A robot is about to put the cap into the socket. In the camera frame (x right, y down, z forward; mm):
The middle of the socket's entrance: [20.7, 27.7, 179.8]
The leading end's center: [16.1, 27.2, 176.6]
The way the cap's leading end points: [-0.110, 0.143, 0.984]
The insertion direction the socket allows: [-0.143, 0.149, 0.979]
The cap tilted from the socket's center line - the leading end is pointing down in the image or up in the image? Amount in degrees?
0°
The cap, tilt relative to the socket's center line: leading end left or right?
right
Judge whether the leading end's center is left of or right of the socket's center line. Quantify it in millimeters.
5.0 mm left
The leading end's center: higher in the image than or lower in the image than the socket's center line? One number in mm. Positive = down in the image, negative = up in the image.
0.0
